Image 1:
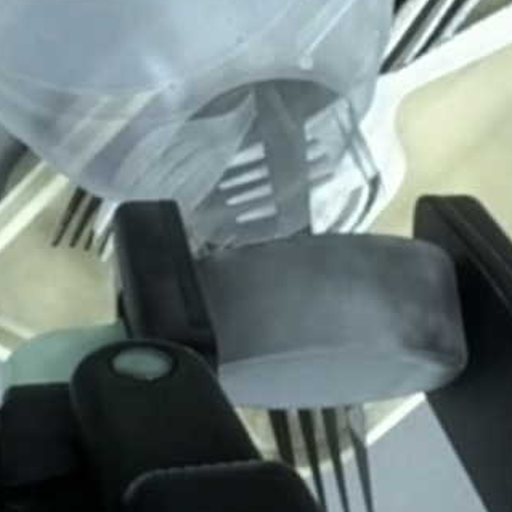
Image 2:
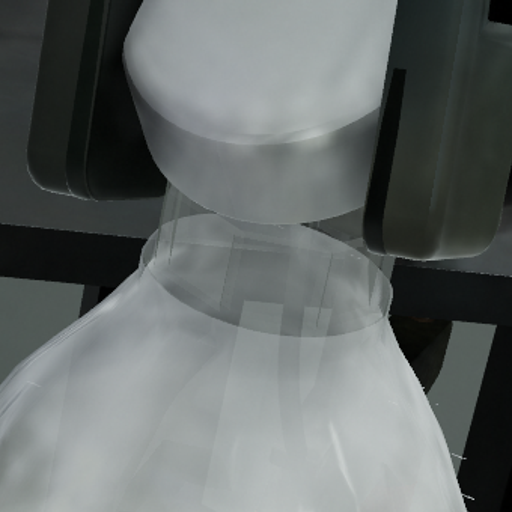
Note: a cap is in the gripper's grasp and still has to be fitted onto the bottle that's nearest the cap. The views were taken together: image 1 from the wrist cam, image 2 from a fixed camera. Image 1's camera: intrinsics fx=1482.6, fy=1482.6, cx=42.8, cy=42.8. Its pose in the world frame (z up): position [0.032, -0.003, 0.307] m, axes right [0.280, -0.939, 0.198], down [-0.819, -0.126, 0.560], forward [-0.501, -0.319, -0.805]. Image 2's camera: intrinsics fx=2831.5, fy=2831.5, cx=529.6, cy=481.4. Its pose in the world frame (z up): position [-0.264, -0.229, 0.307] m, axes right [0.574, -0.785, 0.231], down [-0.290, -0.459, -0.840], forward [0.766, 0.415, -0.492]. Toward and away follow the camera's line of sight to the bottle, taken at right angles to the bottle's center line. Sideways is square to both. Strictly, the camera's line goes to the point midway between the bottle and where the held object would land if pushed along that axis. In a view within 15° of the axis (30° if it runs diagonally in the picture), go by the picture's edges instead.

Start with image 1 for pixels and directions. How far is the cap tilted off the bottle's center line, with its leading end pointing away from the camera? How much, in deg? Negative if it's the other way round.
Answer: -25

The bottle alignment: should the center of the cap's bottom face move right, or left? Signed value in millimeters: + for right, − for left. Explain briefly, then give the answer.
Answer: Leading end at (310, 270), bottle at (286, 214)
Gap along the axis ≈ 8.9 mm
Pushed straight on, it lands at (282, 215)
Its miss has a component of 3.5 px left
Scale that way ≈ 9.01 px/mm
Offset = 3.5 / 9.01 = 0.4 mm
=> 0.4
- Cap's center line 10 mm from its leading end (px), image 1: (320, 364)
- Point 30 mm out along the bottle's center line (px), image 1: (390, 420)
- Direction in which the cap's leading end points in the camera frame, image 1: [-0.03, -0.91, 0.42]
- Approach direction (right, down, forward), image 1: [-0.20, -0.56, 0.80]
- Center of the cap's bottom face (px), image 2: (299, 108)
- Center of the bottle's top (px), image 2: (285, 193)
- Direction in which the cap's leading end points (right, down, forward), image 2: [0.09, 0.55, 0.83]
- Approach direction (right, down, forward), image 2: [-0.23, 0.84, 0.49]
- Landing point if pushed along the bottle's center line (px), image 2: (281, 192)
